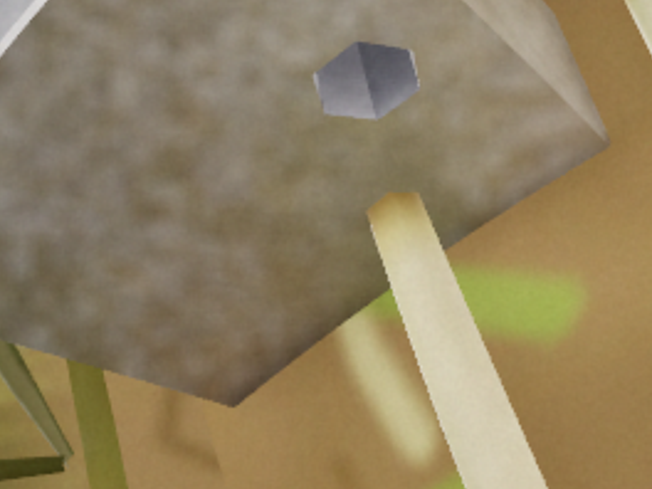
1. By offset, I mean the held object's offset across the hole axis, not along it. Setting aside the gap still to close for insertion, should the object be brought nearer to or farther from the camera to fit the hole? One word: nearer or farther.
nearer
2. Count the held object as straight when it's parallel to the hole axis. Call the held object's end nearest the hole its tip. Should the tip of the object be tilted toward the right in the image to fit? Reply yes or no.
yes
